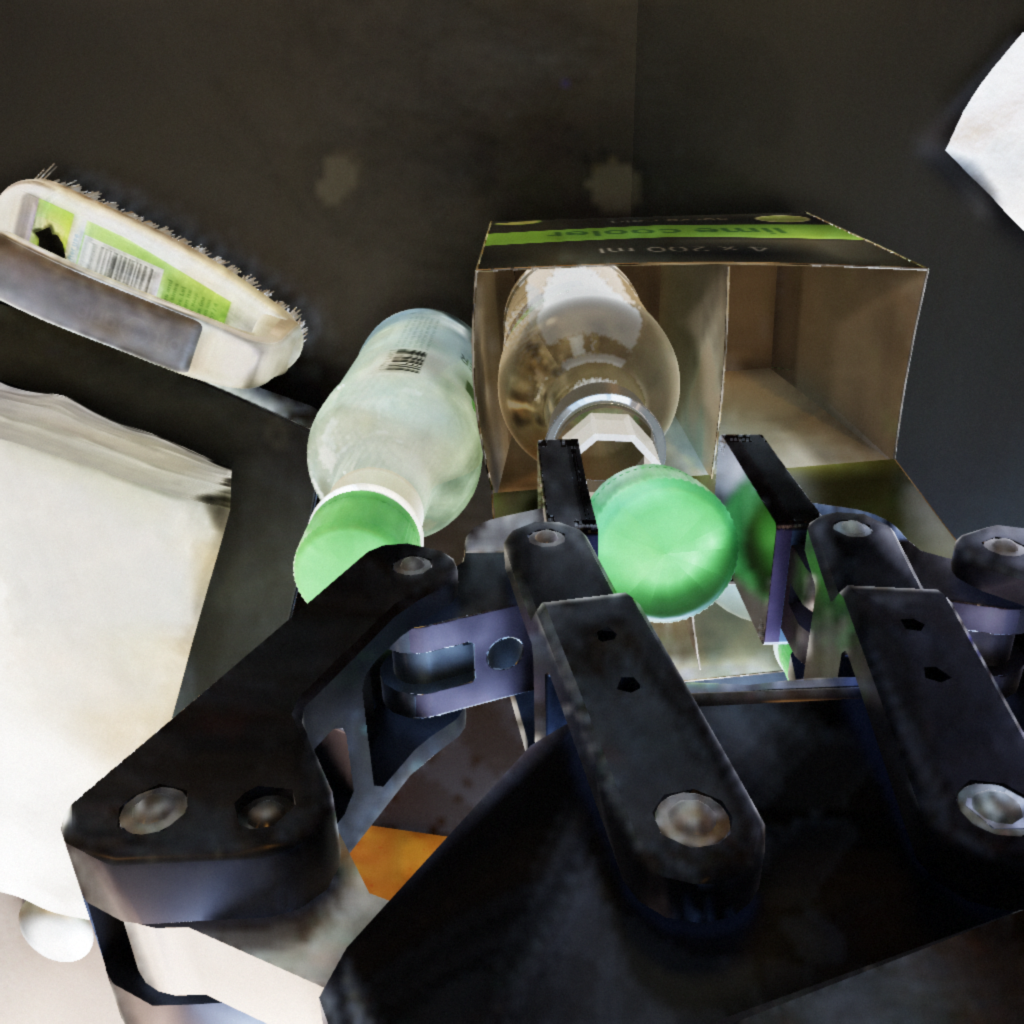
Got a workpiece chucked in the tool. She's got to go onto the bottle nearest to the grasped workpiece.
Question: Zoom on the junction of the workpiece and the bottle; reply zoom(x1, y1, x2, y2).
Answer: zoom(530, 330, 790, 590)
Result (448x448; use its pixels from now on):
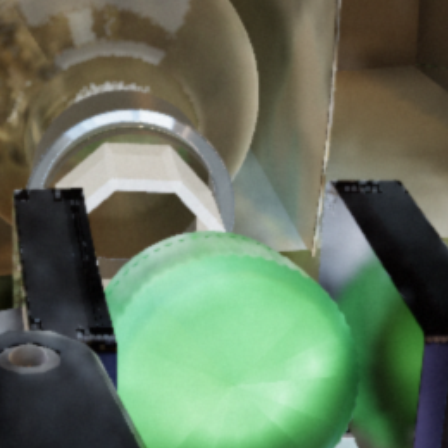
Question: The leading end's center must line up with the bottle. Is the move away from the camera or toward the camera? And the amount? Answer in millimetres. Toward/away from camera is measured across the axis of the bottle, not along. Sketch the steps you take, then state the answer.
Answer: Leading end at (205, 348), bottle at (139, 258)
Gap along the axis ≈ 16.7 mm
Pushed straight on, it lands at (187, 288)
Its miss has a component of 41.9 px away from the camera
Scale that way ≈ 7.87 px/mm
Offset = 41.9 / 7.87 = 5.3 mm
Answer: 5.3 mm toward
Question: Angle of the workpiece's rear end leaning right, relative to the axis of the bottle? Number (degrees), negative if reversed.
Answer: 5
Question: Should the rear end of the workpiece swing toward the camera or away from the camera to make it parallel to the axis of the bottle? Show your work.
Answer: If it were straight, the workpiece would be seen about 26° from end-on
It's seen about 15° from end-on
Its rear end leans 26 - 15 = 11° toward the camera, so its leading end points away from the camera
Answer: Away
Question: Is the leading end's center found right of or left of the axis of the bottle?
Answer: Right
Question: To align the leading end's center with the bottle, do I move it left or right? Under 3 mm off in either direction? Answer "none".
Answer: Left
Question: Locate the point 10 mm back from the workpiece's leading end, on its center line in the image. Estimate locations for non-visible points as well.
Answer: (221, 369)
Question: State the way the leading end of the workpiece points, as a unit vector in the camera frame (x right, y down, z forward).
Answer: [-0.02, -0.19, 0.98]
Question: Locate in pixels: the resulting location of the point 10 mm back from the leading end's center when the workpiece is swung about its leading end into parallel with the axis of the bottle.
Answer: (218, 390)
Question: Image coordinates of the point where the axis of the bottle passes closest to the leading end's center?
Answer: (153, 316)
